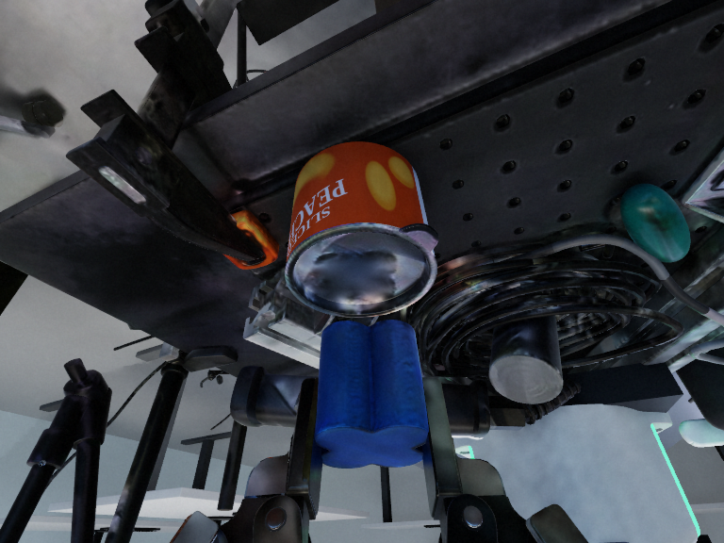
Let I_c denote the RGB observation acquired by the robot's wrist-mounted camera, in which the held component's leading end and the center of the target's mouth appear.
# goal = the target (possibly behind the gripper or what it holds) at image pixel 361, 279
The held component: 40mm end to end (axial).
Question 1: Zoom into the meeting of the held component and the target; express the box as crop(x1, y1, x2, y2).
crop(190, 130, 540, 480)
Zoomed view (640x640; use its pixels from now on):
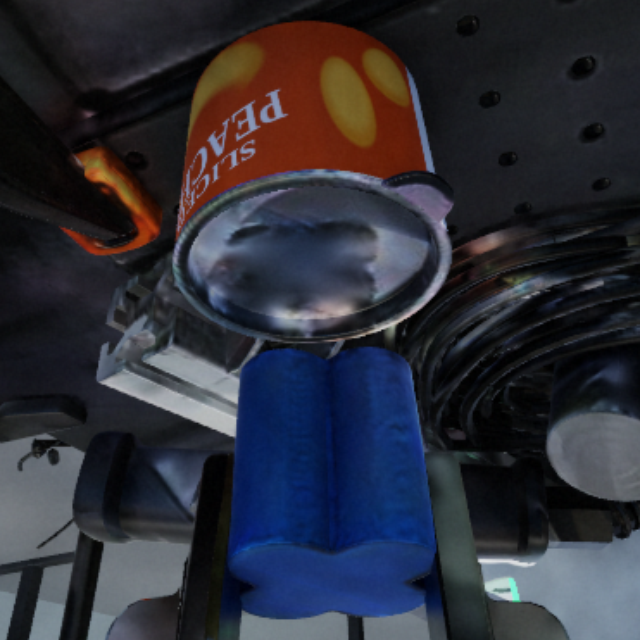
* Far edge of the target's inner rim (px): [316, 336]
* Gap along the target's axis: 25.7 mm
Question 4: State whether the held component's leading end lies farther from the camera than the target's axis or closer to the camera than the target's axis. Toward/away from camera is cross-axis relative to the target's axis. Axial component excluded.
Farther
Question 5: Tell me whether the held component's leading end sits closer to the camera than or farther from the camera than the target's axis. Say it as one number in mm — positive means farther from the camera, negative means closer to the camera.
12.8
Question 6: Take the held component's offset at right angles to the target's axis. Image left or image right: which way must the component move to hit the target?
Image left
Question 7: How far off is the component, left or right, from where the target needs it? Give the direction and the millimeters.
1.7 mm right
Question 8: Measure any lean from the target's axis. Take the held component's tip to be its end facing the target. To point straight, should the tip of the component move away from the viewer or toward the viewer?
toward
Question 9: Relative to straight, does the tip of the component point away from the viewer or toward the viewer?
away
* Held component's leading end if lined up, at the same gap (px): [316, 370]
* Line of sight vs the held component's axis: 56°
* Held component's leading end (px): [325, 397]
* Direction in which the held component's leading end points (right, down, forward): [-0.02, -0.69, 0.72]
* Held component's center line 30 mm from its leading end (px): [330, 530]
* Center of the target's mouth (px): [313, 272]
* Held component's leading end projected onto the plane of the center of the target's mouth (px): [321, 302]
